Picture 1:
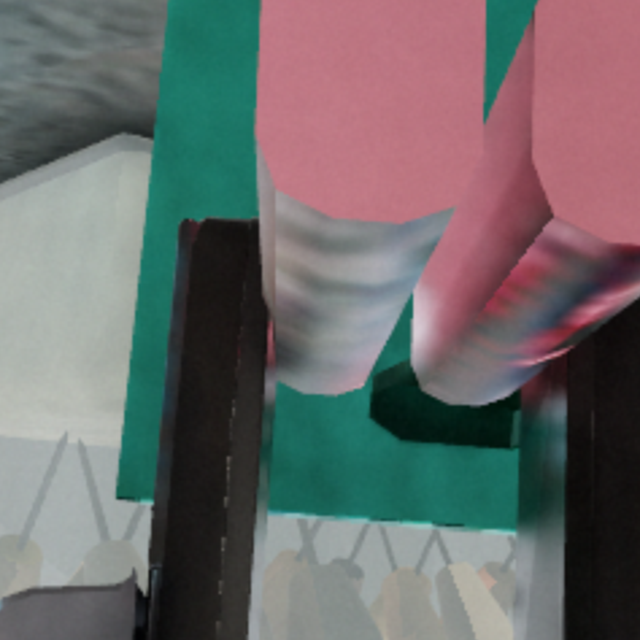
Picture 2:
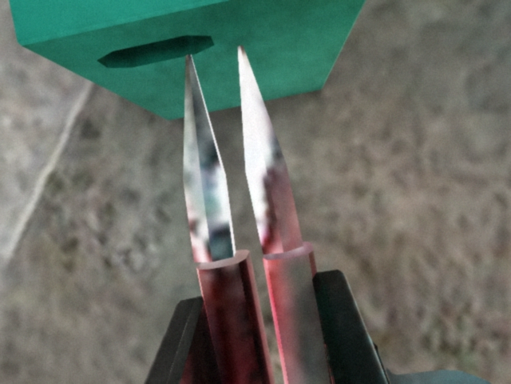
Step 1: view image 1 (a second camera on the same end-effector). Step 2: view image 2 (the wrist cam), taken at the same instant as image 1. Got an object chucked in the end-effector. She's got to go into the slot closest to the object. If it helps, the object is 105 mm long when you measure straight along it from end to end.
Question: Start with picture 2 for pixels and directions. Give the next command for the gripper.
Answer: Move the object 11 mm to the left and 1 mm nearer to the camera. Then guide it straight in.
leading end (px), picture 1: [376, 370]
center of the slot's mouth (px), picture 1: [461, 403]
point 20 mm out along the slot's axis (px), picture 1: [484, 386]
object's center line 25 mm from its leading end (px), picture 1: [393, 338]
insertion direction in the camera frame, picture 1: [-0.09, 0.11, 0.99]
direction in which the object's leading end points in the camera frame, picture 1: [-0.10, 0.13, 0.99]
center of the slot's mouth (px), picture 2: [156, 52]
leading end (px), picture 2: [213, 50]
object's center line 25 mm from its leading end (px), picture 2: [236, 174]
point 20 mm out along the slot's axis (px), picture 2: [176, 155]
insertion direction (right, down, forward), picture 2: [-0.18, -0.98, -0.03]
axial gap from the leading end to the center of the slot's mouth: 1 mm
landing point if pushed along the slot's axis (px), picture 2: [213, 46]
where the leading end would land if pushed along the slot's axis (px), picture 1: [376, 370]
